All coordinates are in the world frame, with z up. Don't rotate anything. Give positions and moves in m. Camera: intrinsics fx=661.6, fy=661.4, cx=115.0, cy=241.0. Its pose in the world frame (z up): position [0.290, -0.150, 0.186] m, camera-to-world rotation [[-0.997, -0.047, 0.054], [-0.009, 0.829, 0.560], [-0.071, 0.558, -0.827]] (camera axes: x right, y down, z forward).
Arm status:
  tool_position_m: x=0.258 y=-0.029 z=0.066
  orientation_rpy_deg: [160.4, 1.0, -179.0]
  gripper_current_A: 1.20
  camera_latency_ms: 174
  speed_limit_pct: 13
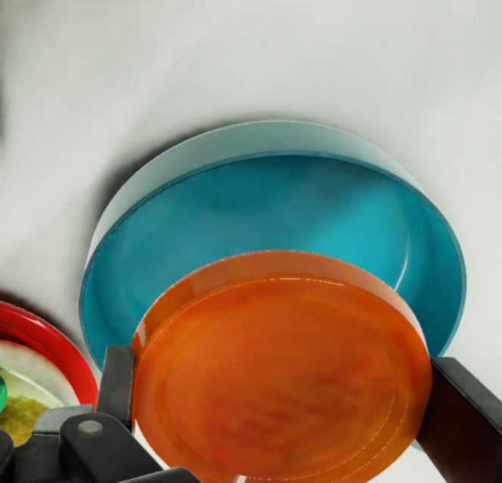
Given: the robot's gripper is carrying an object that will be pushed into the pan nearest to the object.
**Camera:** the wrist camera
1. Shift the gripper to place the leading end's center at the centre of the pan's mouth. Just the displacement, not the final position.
x=-0.005 y=0.014 z=-0.037
